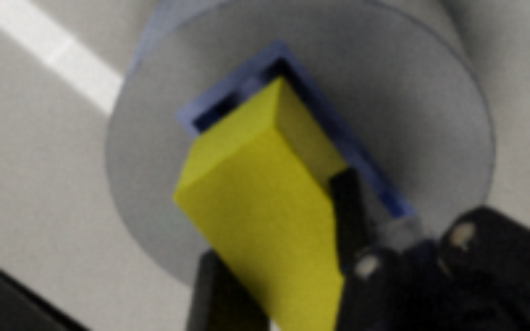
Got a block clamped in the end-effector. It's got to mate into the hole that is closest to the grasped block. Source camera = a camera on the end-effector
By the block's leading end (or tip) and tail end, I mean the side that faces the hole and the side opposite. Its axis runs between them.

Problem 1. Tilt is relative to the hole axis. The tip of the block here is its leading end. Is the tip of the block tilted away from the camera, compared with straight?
Yes
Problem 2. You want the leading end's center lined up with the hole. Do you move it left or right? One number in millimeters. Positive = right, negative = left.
+0.2
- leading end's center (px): (301, 193)
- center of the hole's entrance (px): (301, 169)
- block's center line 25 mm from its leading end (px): (300, 248)
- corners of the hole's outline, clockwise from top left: (186, 117), (284, 57), (410, 219), (318, 269)
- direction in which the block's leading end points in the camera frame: [-0.01, -0.31, 0.95]
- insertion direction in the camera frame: [-0.03, -0.42, 0.91]
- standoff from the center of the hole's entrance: 10.4 mm
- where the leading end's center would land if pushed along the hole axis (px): (301, 170)
